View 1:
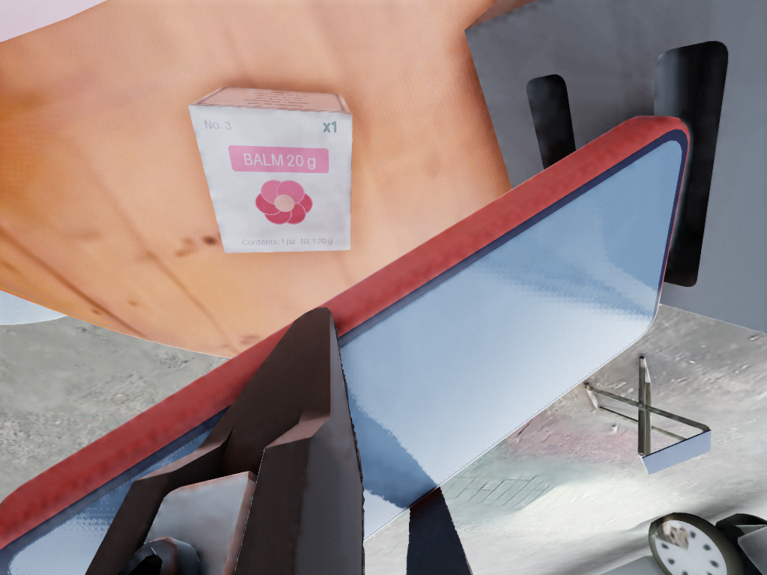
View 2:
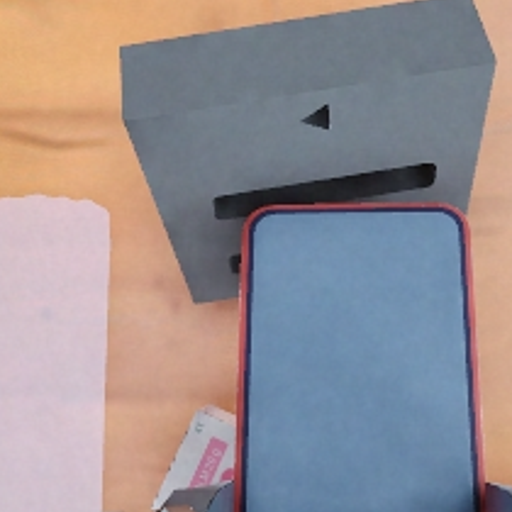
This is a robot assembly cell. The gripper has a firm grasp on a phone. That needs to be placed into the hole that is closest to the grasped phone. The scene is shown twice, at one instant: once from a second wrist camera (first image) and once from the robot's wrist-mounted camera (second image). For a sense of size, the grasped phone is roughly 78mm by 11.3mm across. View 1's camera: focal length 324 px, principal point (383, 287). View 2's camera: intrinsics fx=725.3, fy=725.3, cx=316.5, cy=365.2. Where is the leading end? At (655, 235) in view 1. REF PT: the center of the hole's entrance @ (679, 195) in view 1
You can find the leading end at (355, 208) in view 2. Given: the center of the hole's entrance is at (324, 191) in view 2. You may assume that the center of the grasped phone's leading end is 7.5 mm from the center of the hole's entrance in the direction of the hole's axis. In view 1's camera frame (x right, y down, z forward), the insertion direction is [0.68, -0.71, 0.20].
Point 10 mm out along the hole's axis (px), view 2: (329, 214)
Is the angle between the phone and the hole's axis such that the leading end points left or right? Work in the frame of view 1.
Right
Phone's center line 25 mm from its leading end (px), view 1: (593, 277)
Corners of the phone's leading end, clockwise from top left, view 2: (258, 202), (453, 200), (448, 214), (261, 216)
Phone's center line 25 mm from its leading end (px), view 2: (356, 275)
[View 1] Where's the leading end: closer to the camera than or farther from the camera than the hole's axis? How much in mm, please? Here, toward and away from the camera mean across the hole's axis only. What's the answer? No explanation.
9.8 mm farther
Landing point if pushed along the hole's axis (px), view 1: (667, 219)
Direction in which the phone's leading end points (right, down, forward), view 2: [0.00, -0.96, 0.27]
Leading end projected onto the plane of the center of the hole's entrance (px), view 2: (351, 192)
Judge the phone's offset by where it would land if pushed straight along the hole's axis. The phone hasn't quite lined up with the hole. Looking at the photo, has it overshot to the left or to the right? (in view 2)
It has overshot to the right.
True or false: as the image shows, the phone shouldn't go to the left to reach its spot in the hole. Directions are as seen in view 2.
False
